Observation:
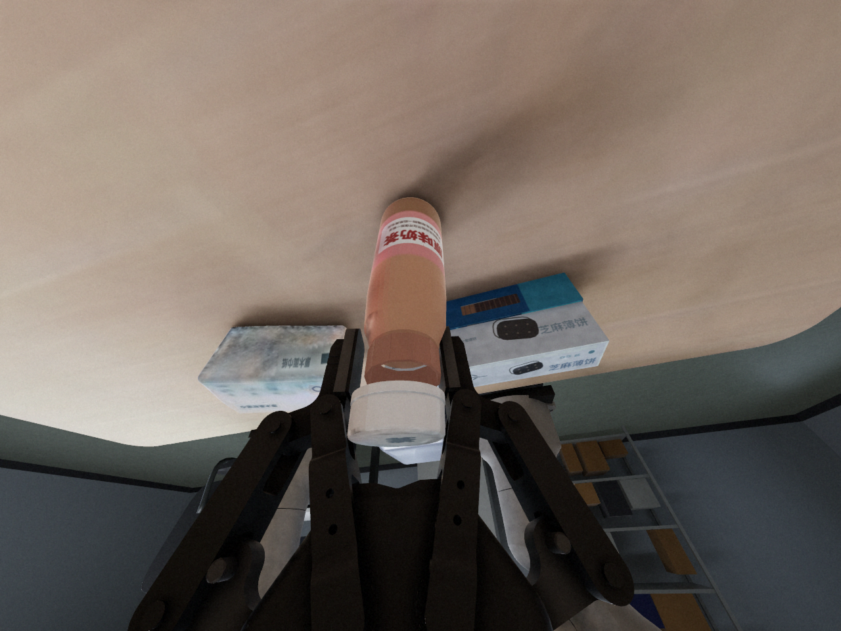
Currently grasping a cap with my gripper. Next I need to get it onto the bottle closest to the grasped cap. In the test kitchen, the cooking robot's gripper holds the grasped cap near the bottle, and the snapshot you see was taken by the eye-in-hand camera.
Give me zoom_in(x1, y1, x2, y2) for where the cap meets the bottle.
zoom_in(330, 300, 470, 440)
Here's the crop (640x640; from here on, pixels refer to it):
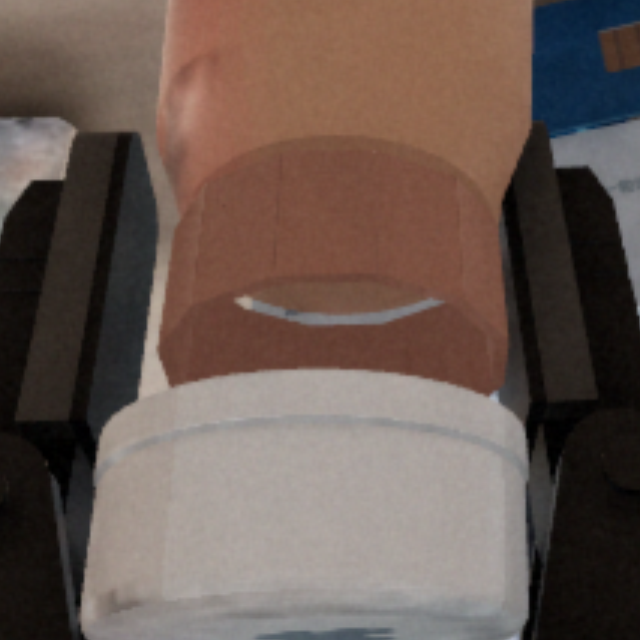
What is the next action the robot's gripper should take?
Tilt the cap's back end 7° closer to the camera, pivoting on its leading end. Shift the cap 1.8 mm right and 2.6 mm closer to the camera. Then push it straight on.
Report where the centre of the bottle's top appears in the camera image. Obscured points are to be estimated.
(335, 370)
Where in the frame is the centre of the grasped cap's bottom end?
(315, 444)
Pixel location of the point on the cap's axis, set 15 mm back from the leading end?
(312, 613)
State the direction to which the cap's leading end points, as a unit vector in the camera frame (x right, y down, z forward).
[-0.03, -0.81, 0.58]
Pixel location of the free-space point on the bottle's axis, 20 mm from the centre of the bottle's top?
(333, 578)
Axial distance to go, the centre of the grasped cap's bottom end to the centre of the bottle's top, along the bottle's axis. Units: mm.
6.6 mm
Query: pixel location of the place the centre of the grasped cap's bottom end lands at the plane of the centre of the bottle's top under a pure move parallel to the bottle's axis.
(317, 382)
